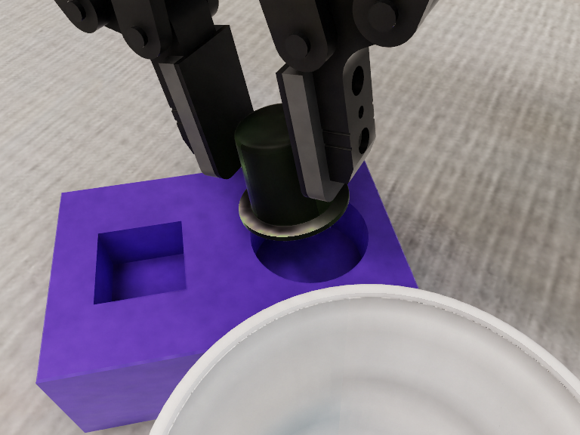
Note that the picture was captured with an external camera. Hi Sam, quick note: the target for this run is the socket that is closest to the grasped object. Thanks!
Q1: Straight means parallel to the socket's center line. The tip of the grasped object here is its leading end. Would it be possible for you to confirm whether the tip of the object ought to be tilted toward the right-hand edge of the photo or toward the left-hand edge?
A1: It ought to be tilted toward the left-hand edge.
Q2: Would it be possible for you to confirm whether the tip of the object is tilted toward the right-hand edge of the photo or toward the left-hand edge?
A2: It is tilted toward the right-hand edge.
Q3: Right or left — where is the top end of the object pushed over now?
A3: It is pushed over to the left.
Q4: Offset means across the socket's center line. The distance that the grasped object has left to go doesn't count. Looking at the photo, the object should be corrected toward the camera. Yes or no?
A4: Yes
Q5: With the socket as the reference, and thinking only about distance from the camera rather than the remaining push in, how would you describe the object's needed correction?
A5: Closer to the camera
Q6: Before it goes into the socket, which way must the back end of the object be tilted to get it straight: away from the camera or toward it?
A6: The back end must be tilted 8° toward the camera.
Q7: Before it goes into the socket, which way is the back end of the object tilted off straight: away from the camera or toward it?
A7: The back end is tilted 8° away from the camera.
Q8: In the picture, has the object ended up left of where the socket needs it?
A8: Yes
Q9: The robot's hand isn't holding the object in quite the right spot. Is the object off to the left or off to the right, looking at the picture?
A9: It's off to the left.
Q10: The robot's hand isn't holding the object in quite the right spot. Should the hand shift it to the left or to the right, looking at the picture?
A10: It should shift it to the right.
